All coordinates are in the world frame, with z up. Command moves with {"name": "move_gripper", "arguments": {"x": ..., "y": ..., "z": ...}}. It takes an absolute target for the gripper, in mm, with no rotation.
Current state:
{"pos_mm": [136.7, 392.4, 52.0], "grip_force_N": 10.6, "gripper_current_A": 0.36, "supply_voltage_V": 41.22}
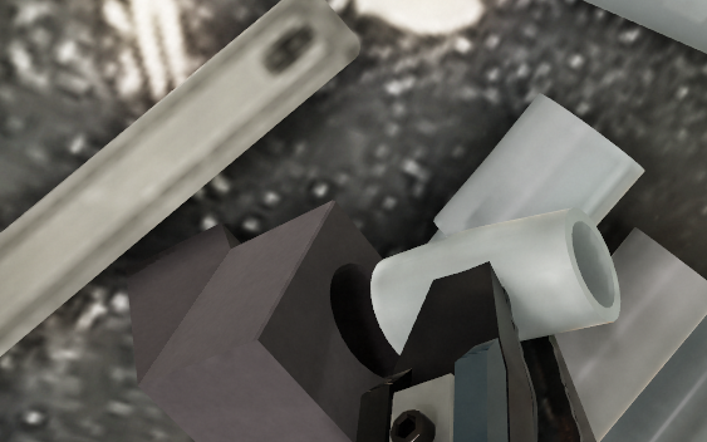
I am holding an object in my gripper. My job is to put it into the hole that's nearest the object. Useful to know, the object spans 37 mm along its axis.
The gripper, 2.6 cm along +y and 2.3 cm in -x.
{"name": "move_gripper", "arguments": {"x": 113.7, "y": 418.4, "z": 52.0}}
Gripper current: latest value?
0.36 A
